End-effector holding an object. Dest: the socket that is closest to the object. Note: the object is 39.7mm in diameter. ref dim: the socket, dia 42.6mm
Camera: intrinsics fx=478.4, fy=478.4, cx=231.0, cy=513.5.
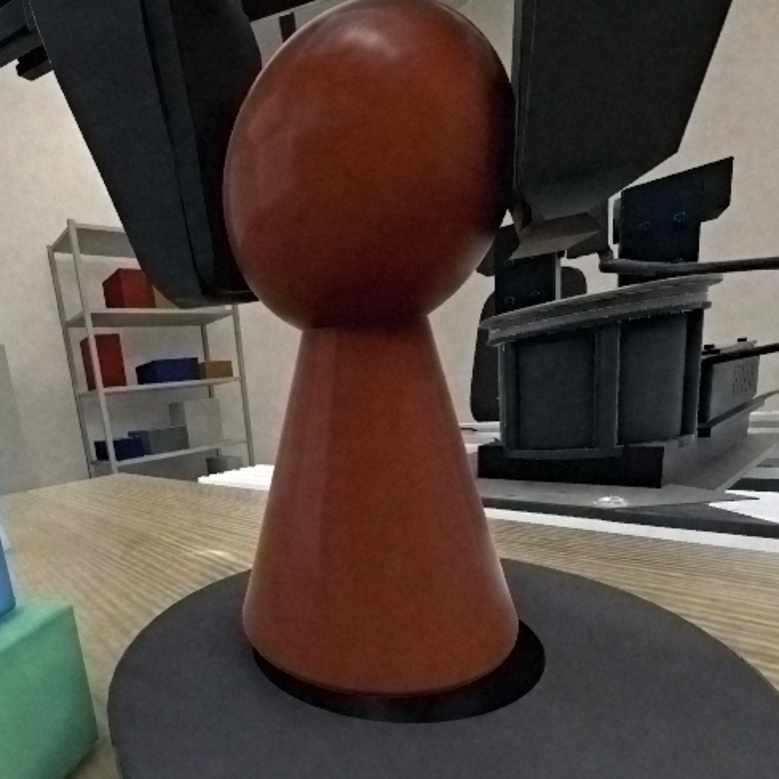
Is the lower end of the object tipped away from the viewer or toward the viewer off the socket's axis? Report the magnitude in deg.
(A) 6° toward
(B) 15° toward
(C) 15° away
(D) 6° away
D

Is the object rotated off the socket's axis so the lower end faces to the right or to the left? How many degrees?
left, 2°

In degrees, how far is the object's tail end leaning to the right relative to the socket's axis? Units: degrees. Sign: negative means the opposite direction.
2

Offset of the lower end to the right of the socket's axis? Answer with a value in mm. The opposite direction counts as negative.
-2

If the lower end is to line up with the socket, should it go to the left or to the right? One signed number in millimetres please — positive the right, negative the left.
2

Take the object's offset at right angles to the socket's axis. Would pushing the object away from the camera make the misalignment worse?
No

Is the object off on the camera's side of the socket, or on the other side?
the camera's side
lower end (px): (369, 613)
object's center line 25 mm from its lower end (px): (365, 457)
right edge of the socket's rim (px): (538, 637)
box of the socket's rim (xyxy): [251, 583, 545, 722]
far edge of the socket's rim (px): (381, 583)
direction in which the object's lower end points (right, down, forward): [0.12, 0.94, 0.33]
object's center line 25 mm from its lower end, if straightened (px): (360, 454)
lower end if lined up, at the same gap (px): (384, 610)
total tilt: 6°
